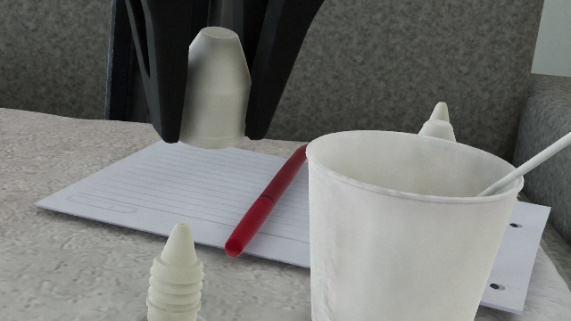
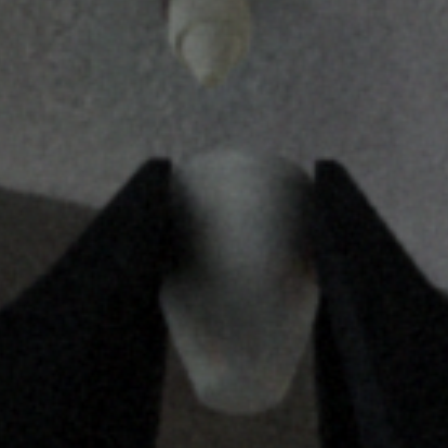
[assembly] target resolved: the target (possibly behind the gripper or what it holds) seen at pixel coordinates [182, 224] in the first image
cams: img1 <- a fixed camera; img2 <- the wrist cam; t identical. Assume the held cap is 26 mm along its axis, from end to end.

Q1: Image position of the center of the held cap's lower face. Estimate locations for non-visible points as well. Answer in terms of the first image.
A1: (205, 129)
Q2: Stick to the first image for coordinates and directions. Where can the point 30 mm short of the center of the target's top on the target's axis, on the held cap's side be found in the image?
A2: (192, 109)
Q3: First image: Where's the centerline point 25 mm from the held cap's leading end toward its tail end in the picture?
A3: (219, 36)
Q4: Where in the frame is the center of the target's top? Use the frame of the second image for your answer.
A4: (211, 80)
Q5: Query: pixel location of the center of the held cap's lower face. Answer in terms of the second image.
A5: (239, 193)
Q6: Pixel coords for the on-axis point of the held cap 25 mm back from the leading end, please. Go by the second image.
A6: (241, 393)
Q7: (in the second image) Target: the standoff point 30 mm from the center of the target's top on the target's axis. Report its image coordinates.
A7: (209, 226)
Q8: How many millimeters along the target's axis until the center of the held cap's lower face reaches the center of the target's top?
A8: 24.8 mm
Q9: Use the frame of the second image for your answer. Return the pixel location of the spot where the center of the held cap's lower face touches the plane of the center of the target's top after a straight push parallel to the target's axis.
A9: (236, 78)
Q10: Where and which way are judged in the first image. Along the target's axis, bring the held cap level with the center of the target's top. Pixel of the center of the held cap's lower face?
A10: (196, 223)
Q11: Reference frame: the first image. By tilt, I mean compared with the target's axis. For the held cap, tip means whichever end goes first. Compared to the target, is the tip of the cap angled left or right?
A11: Left.
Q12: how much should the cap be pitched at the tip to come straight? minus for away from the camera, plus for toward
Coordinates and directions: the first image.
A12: +13°
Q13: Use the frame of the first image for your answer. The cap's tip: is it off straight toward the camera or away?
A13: Away, by 13°.
